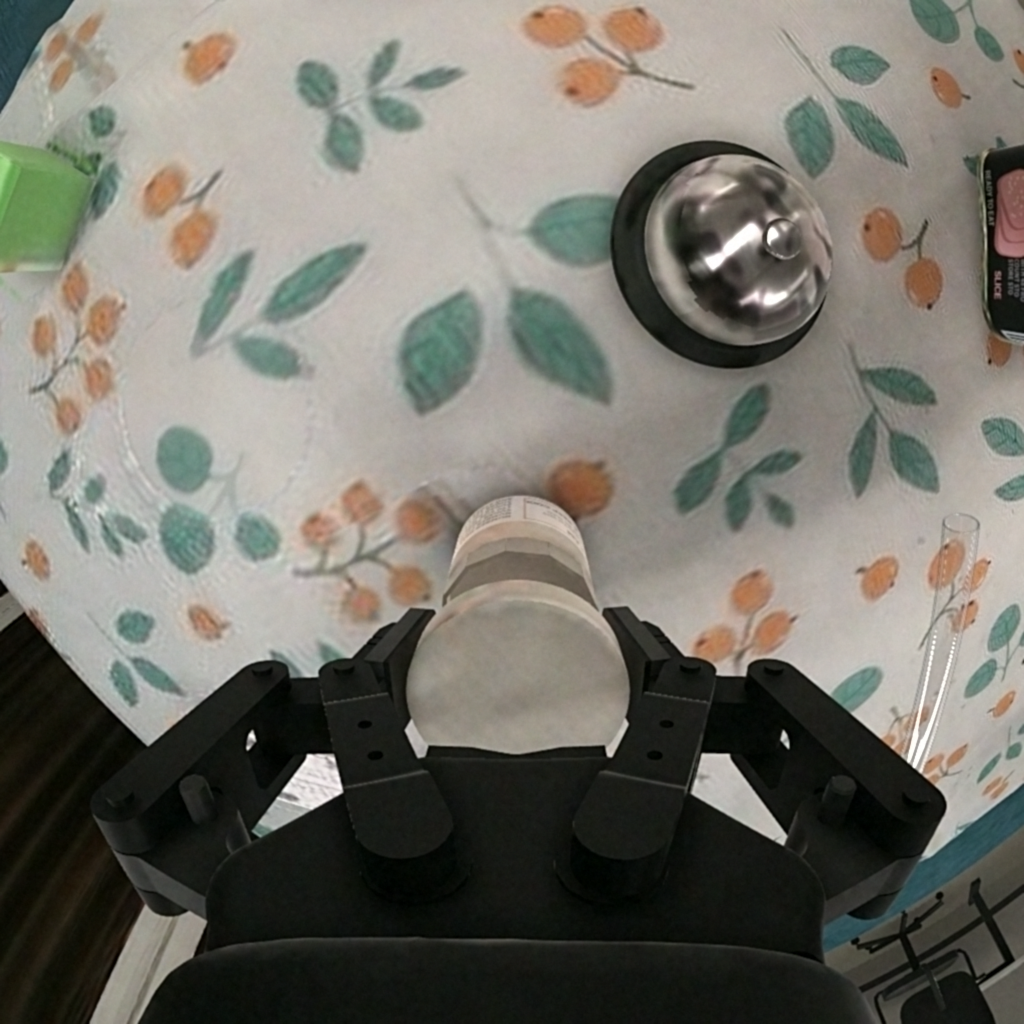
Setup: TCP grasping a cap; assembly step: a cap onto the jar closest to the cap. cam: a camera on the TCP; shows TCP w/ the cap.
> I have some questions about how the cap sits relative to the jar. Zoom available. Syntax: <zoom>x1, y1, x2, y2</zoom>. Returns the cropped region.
<zoom>340, 430, 690, 780</zoom>
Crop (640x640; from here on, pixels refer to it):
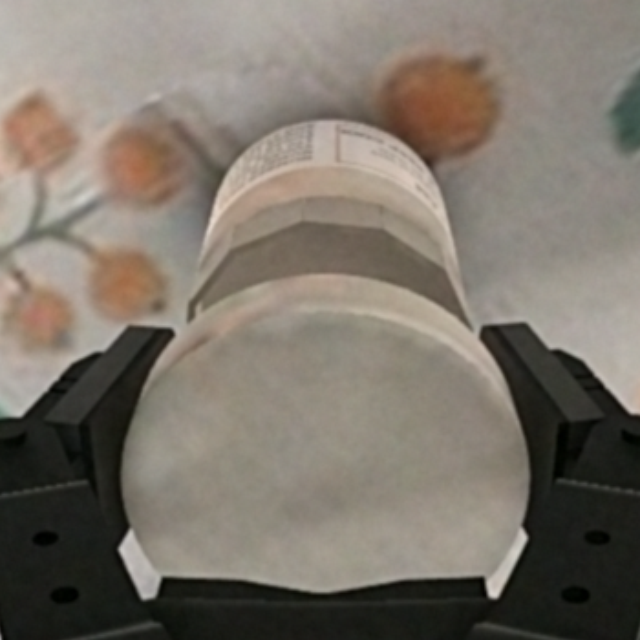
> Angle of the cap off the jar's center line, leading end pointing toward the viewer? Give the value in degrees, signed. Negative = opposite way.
-9
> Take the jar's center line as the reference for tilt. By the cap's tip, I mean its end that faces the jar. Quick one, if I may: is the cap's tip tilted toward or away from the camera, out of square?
Away
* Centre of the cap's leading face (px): (325, 452)
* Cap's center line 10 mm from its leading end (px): (325, 489)
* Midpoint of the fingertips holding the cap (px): (327, 384)
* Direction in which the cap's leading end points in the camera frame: [0.02, -0.21, 0.98]
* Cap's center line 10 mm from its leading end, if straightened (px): (325, 499)
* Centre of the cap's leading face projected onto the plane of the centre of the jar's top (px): (327, 350)
